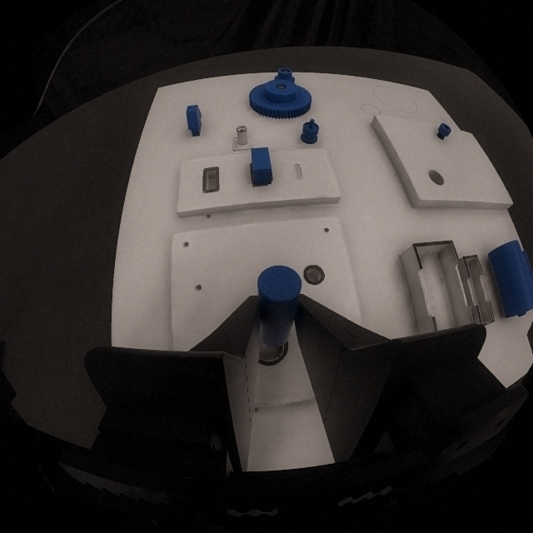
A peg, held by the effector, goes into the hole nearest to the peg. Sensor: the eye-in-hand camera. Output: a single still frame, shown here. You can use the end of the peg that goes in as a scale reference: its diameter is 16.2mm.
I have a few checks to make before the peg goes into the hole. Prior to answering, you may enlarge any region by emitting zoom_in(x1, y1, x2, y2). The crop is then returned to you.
zoom_in(210, 270, 330, 390)
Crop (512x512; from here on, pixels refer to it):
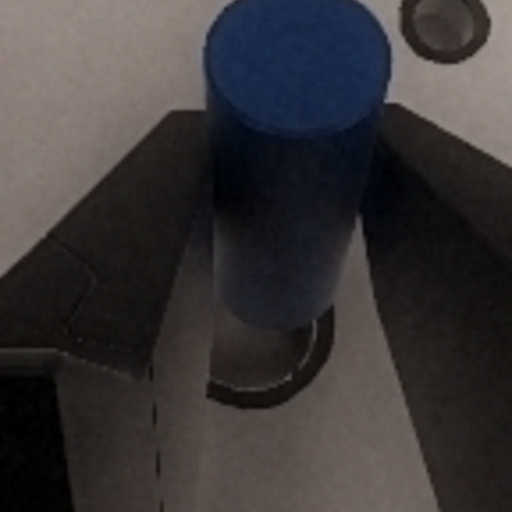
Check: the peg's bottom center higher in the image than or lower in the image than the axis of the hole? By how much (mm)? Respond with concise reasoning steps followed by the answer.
Bottom at (276, 271), hole at (250, 325)
Gap along the axis ≈ 5.2 mm
Pushed straight in, it lands at (275, 274)
Its miss has a component of 50.2 px up in the image
Scale that way ≈ 7.64 px/mm
Offset = 50.2 / 7.64 = 6.6 mm
Answer: Higher, 6.6 mm
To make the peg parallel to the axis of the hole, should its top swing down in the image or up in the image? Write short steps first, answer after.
Bottom at (276, 271)
30 mm back along its center line: (287, 160)
If it were straight, that would be at (287, 245)
The difference has a component of 87.7 px up in the image
At about 9.96 px/mm, that's 87.7 / 9.96 = 8.8 mm
Its top leans asin(8.8 / 30) = 17° that way, so its bottom points down in the image
Answer: Down
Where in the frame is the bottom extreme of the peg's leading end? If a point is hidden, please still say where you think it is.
(278, 332)
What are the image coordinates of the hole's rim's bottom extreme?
(250, 391)
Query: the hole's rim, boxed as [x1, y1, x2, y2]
[183, 259, 316, 390]
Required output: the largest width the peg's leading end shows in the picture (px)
130 px
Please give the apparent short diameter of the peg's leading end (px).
118 px
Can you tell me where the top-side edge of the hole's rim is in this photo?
(250, 259)
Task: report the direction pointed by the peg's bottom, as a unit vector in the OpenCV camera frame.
[-0.01, 0.60, 0.80]
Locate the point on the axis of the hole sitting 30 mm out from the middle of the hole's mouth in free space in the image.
(253, 315)
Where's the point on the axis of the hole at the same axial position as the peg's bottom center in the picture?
(250, 323)
